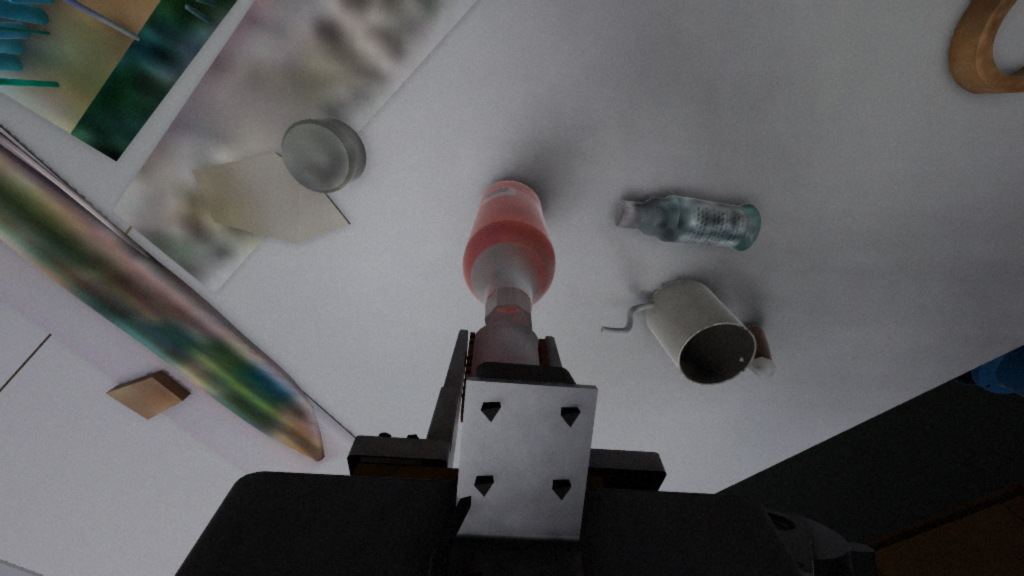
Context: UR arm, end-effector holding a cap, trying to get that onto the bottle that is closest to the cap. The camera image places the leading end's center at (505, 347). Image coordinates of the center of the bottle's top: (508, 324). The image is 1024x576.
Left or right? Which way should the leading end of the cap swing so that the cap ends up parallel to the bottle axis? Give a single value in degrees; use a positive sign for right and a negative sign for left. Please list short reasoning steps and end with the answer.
Leading end at (505, 347)
10 mm back along its center line: (505, 363)
If it were straight, that would be at (505, 360)
The difference has a component of 0.1 px left
At about 2.29 px/mm, that's 0.1 / 2.29 = 0.0 mm
Its tail end leans asin(0.0 / 10) = 0° that way
=> 0

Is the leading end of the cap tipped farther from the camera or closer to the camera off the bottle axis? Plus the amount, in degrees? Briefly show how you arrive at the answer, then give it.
If it were straight, the cap would be seen about 35° from end-on
It's seen about 43° from end-on
Its tail end leans 43 - 35 = 8° farther from the camera, so its leading end points closer to the camera
=> closer, 8°

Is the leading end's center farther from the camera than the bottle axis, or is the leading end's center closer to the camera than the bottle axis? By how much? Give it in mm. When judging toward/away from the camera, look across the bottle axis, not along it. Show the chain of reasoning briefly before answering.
Leading end at (505, 347), bottle at (508, 324)
Gap along the axis ≈ 15.3 mm
Pushed straight on, it lands at (505, 329)
Its miss has a component of 4.9 px farther from the camera
Scale that way ≈ 1.71 px/mm
Offset = 4.9 / 1.71 = 2.9 mm
=> farther, 2.9 mm
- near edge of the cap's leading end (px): (505, 320)
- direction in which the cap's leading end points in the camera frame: [-0.01, -0.56, 0.83]
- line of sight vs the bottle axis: 32°
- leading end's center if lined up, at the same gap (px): (508, 342)
